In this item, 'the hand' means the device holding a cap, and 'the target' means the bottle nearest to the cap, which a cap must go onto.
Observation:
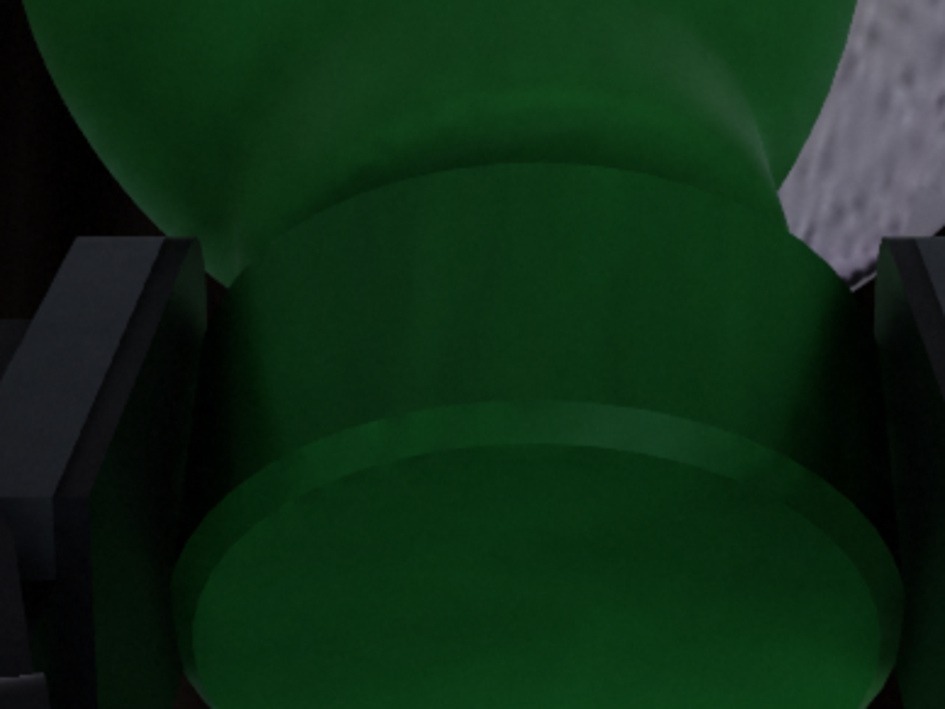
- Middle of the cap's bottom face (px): (540, 396)
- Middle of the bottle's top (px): (526, 336)
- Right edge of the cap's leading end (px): (881, 372)
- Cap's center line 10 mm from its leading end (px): (538, 538)
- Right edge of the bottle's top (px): (798, 282)
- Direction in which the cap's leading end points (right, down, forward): [0.00, -0.68, 0.74]
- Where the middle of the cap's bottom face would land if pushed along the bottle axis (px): (529, 339)
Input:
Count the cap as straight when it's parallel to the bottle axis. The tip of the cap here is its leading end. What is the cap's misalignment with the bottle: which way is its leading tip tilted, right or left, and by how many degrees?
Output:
Right, 9 degrees
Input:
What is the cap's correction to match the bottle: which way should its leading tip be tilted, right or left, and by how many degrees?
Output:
Left, 9 degrees
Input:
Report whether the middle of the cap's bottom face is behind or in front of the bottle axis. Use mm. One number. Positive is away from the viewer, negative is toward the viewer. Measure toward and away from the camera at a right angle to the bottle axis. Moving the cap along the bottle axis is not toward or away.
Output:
+0.3
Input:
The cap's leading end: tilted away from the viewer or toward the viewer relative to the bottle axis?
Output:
Toward
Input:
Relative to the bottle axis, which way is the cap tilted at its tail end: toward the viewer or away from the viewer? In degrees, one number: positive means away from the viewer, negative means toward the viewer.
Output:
+8
